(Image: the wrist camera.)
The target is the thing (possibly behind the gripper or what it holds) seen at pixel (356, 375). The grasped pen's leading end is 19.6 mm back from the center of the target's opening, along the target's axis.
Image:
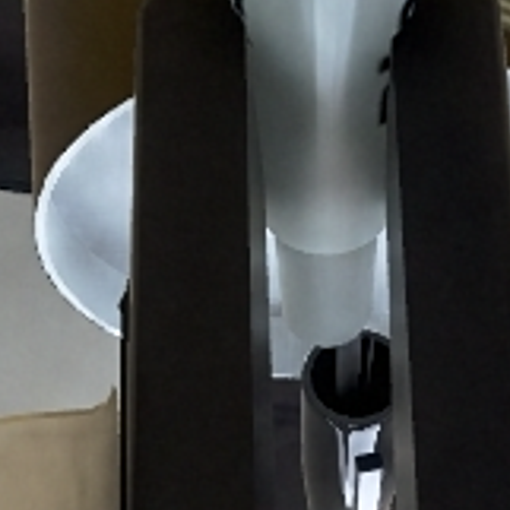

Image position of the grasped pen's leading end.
[326, 304]
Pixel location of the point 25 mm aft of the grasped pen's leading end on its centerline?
[325, 195]
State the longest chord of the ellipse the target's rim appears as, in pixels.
92
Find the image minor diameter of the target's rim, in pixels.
81
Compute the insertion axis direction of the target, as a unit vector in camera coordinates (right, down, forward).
[-0.03, 0.55, 0.83]
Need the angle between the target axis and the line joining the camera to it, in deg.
28
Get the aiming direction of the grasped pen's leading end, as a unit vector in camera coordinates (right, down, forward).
[-0.01, 0.39, 0.92]
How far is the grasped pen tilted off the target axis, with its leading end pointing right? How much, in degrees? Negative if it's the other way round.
0
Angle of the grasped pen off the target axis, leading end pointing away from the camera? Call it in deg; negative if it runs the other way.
+11
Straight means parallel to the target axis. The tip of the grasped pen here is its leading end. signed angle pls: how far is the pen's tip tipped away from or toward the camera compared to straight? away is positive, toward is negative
+11°
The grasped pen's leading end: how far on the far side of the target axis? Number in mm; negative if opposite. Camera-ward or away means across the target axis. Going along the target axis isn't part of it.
-2.7
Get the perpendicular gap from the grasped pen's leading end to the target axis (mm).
4.4
